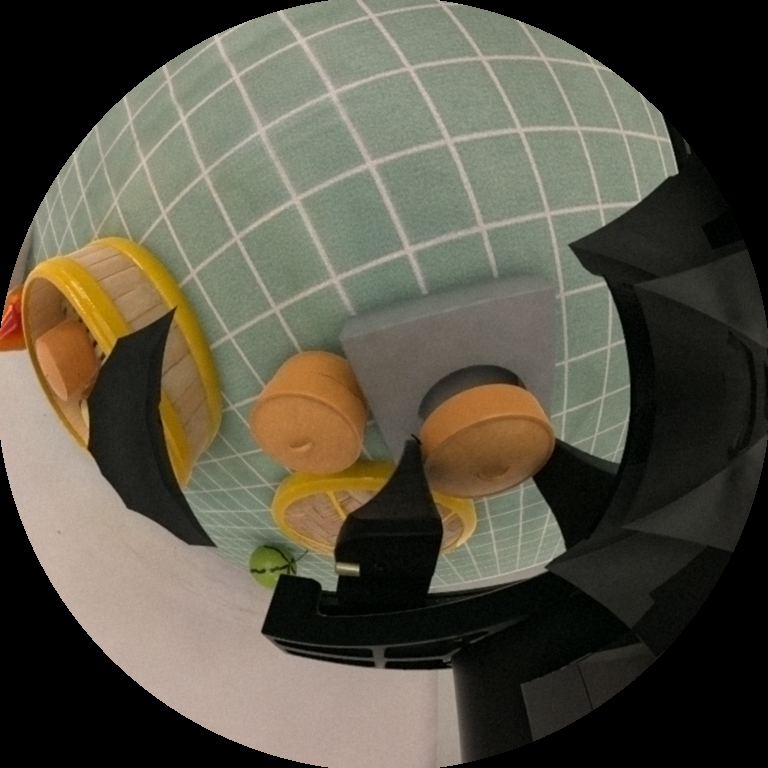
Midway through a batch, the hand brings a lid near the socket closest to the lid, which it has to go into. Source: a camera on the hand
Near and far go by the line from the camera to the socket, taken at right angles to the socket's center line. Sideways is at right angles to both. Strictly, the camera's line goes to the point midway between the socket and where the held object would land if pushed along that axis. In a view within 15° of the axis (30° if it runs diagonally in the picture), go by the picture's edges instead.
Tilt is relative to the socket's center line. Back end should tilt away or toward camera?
toward

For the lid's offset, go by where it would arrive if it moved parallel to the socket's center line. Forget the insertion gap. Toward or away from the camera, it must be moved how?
Away from the camera
